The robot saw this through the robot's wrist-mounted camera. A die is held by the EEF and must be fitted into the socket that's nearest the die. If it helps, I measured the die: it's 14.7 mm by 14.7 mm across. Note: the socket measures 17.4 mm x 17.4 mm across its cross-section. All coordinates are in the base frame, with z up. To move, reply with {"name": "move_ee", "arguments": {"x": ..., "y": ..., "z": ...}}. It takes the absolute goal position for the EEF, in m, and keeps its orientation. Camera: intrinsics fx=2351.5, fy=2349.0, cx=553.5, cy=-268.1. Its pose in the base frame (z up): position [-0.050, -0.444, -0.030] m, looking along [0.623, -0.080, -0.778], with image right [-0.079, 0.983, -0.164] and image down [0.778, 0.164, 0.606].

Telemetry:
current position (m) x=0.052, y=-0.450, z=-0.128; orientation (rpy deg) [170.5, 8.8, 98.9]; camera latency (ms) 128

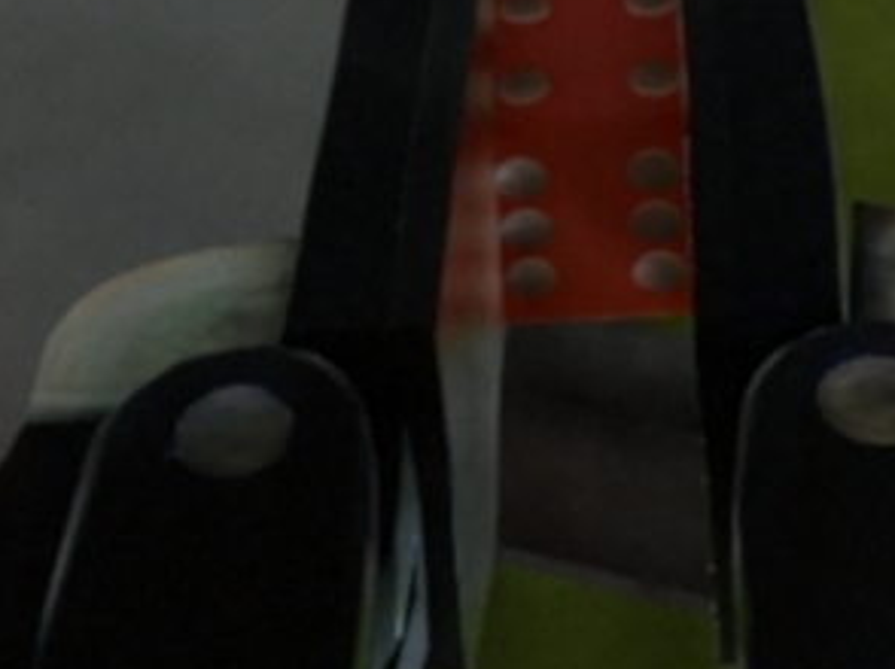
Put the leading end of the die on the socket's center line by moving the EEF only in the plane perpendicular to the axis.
{"name": "move_ee", "arguments": {"x": 0.052, "y": -0.445, "z": -0.125}}
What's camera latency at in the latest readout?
128 ms
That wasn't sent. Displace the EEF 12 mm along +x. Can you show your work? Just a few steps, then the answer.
Now at x=0.052, y=-0.450, z=-0.128
Move by x=0.012, y=0.000, z=0.000
x: 0.052 + 0.012 = 0.064
y: -0.450 + 0.000 = -0.450
z: -0.128 + 0.000 = -0.128
Final answer: {"name": "move_ee", "arguments": {"x": 0.064, "y": -0.450, "z": -0.128}}
